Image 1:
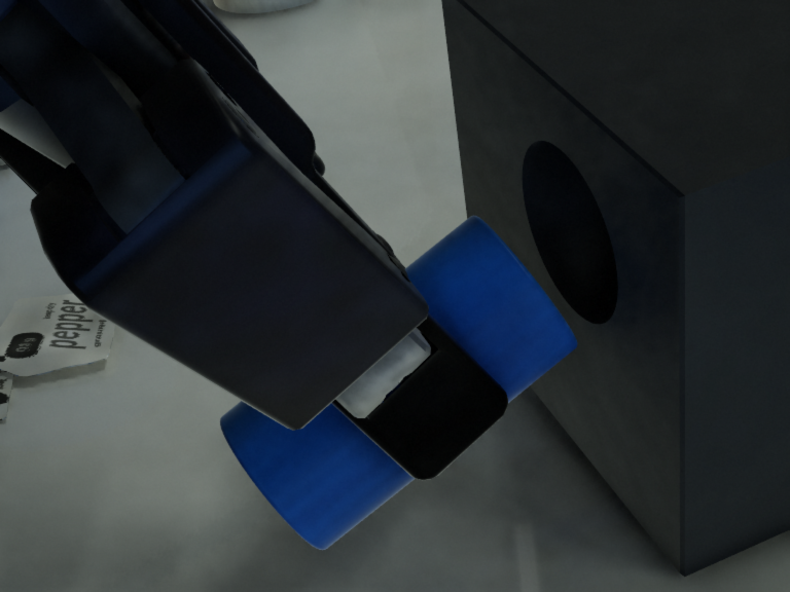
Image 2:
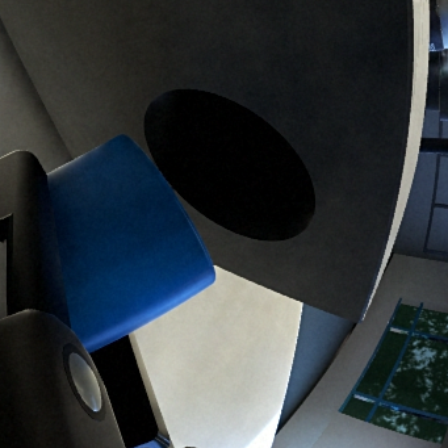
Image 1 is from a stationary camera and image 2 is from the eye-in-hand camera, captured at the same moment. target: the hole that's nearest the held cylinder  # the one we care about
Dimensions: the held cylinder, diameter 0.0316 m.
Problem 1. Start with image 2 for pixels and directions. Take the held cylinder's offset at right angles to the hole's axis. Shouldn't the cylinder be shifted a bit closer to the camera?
Yes
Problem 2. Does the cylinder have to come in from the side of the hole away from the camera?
Yes
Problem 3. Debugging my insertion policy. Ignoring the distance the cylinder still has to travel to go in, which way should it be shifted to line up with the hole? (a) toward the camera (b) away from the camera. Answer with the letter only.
a
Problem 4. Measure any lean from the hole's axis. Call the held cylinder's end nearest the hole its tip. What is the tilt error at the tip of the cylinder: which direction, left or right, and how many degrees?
Right, 17°
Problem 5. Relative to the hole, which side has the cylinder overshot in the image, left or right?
Left
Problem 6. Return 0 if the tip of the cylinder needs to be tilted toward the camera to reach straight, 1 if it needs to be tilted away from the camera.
1
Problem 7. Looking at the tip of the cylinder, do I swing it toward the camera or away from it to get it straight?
Away
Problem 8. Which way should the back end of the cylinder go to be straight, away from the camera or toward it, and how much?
Toward the camera, 15 degrees.
